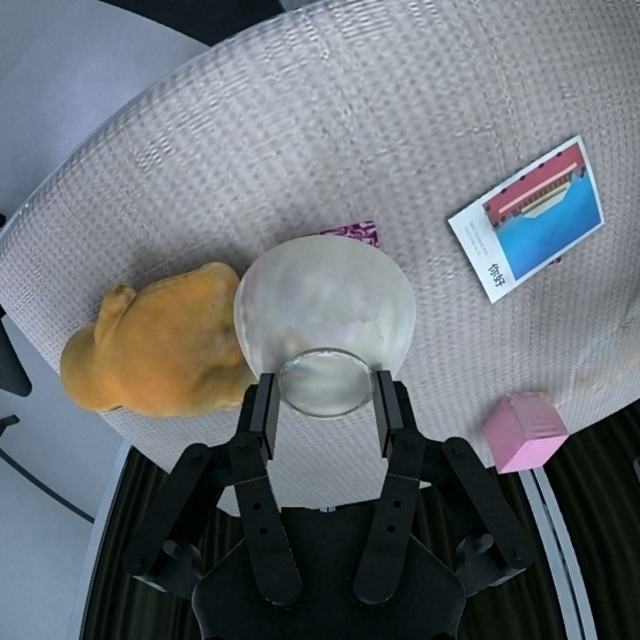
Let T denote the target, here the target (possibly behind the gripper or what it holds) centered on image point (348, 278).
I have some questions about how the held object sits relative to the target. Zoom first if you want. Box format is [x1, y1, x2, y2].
[190, 190, 480, 480]
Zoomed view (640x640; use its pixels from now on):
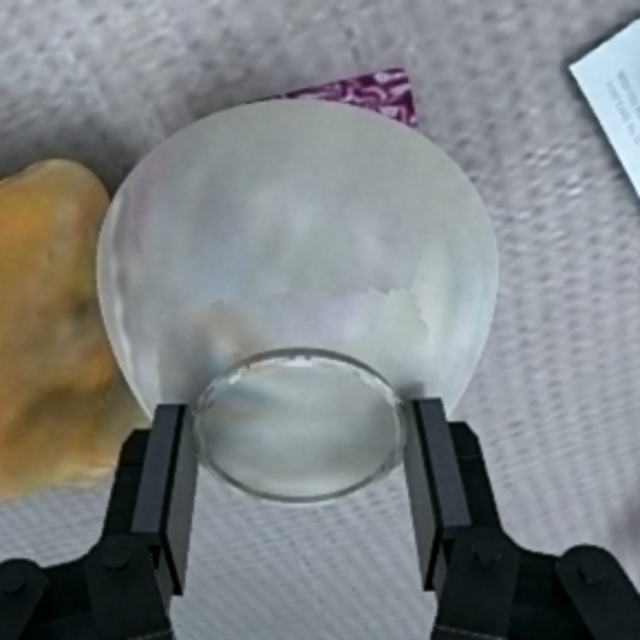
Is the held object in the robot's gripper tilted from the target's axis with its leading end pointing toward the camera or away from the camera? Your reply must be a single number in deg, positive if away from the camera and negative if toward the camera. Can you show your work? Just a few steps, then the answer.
Leading end at (297, 288)
50 mm back along its center line: (299, 409)
If it were straight, that would be at (299, 413)
The difference has a component of 4.0 px toward the camera
At about 3.0 px/mm, that's 4.0 / 3.0 = 1.3 mm
Its back end leans asin(1.3 / 50) = 1° that way, so its leading end points away from the camera
Final answer: 1
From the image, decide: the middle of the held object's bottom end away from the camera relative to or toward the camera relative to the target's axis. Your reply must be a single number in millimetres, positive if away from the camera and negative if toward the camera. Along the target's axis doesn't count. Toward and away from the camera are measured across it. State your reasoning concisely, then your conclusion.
Leading end at (297, 288), target at (348, 195)
Gap along the axis ≈ 62.6 mm
Pushed straight on, it lands at (296, 186)
Its miss has a component of 12.6 px toward the camera
Scale that way ≈ 2.44 px/mm
Offset = 12.6 / 2.44 = 5.2 mm
Final answer: -5.2
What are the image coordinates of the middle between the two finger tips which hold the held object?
(300, 444)
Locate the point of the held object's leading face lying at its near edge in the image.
(277, 94)
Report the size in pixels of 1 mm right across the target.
2.8
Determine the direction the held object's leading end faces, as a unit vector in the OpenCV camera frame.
[0.00, -0.56, 0.83]
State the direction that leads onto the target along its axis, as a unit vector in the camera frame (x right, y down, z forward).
[0.01, -0.58, 0.81]
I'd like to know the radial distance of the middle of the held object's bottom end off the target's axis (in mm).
19.3 mm
